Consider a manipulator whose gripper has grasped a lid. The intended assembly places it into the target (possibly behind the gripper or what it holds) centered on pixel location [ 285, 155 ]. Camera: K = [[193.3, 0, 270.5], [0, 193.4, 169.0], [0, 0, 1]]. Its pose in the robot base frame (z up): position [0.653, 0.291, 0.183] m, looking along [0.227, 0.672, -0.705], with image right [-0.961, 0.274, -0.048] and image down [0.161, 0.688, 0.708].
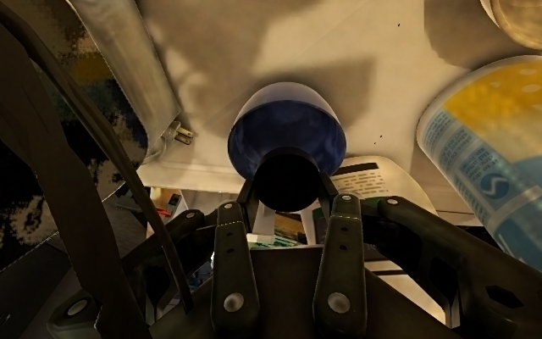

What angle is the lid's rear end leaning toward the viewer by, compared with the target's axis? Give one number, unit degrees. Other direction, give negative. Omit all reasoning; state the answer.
18
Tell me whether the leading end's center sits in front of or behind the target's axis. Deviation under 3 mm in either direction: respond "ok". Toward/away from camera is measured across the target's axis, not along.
in front
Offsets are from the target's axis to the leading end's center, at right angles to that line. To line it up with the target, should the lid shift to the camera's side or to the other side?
the other side
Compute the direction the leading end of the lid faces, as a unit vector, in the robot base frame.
[0.07, 0.30, -0.95]
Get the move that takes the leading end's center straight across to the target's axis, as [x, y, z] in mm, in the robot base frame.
[2.3, 5.1, 0.0]
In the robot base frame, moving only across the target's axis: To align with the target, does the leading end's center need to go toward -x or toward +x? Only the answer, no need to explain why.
+x
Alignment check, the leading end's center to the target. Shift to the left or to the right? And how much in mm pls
1.2 mm left
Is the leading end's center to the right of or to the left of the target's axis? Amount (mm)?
1.2 mm right
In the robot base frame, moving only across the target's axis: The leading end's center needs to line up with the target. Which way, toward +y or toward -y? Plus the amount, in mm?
5.1 mm +y
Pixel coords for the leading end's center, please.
(287, 175)
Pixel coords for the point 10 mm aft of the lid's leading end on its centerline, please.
(287, 182)
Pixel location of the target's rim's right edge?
(343, 154)
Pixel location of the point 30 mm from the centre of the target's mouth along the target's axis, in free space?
(285, 180)
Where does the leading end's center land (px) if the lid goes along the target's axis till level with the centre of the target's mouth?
(286, 151)
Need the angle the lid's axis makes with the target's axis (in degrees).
18
